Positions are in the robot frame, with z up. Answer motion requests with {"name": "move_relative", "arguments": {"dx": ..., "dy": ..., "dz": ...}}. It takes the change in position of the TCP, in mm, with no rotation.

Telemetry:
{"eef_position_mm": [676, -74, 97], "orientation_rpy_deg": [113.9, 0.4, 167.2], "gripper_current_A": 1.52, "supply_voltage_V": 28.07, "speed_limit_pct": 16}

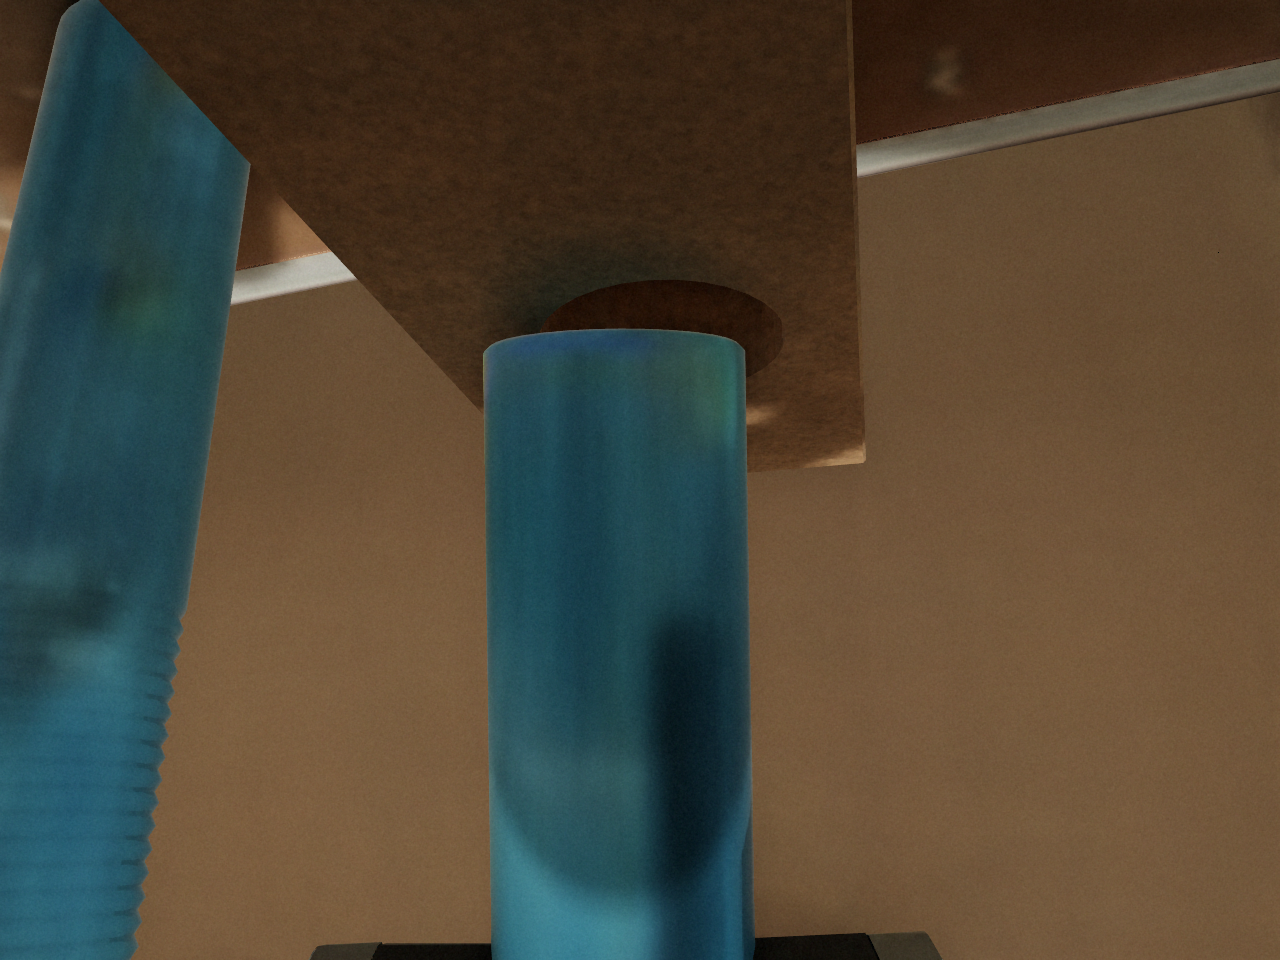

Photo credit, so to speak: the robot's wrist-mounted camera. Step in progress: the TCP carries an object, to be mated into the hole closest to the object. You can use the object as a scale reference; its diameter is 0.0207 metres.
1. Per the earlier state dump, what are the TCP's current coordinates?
[676, -74, 97]
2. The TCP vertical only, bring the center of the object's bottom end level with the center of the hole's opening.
{"name": "move_relative", "arguments": {"dx": 0, "dy": 0, "dz": -4}}
